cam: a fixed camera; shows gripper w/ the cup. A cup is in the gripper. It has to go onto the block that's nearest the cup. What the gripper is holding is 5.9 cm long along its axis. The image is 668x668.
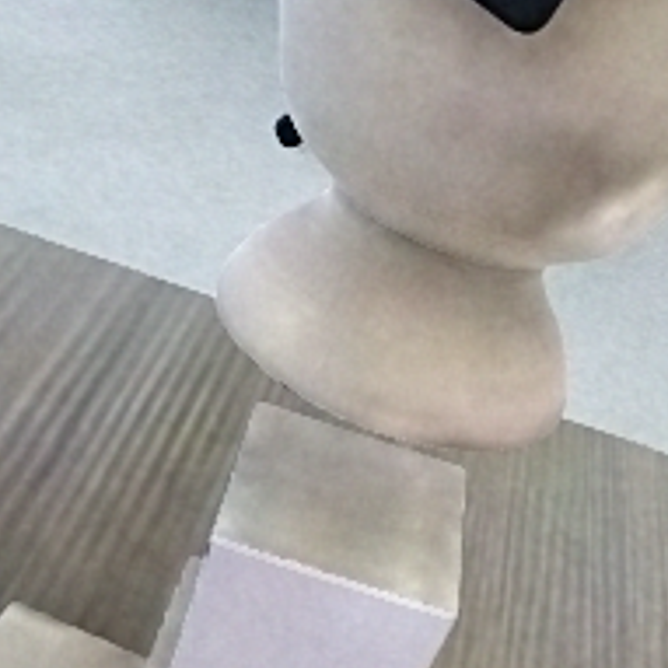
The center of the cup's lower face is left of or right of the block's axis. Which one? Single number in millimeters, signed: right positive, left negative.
-2.5
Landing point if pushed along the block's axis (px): (336, 484)
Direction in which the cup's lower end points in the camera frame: [-0.34, 0.79, 0.52]
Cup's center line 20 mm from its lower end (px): (455, 183)
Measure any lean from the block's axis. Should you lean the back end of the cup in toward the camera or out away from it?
toward
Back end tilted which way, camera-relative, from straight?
Away from the camera.
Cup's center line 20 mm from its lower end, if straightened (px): (454, 188)
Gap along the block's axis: 20.7 mm
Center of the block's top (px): (353, 497)
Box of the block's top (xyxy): [211, 394, 471, 614]
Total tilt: 5 degrees
